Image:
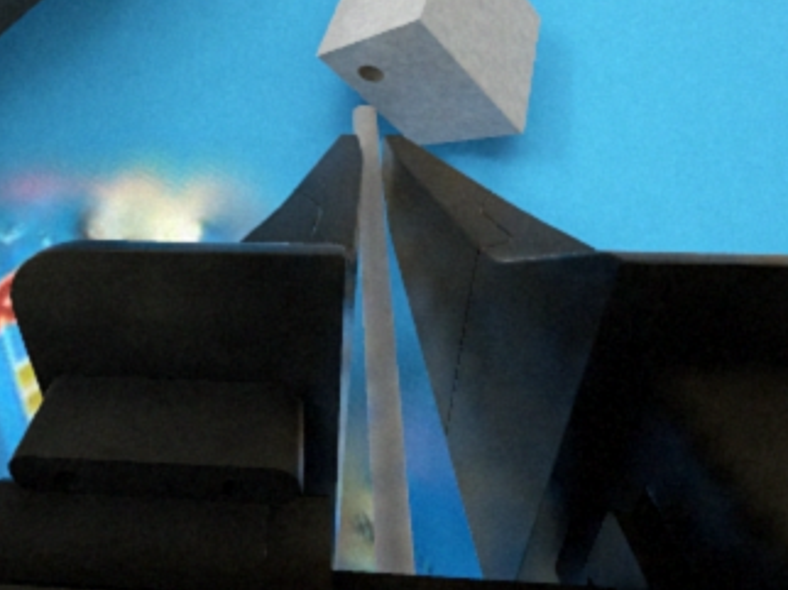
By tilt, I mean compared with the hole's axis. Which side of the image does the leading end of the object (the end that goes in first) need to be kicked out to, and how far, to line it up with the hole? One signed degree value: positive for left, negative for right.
-19°
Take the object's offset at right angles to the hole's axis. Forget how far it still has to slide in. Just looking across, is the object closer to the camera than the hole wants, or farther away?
farther away
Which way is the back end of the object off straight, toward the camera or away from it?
Toward the camera, by 5°.
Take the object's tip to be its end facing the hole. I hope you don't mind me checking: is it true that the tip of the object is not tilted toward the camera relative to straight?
Yes
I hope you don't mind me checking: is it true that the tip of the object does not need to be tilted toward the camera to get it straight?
No
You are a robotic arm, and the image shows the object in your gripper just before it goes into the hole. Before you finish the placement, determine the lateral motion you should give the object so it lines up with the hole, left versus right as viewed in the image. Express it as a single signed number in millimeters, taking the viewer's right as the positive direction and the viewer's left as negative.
-1.5 mm
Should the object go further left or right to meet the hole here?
left
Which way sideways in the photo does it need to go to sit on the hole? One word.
left
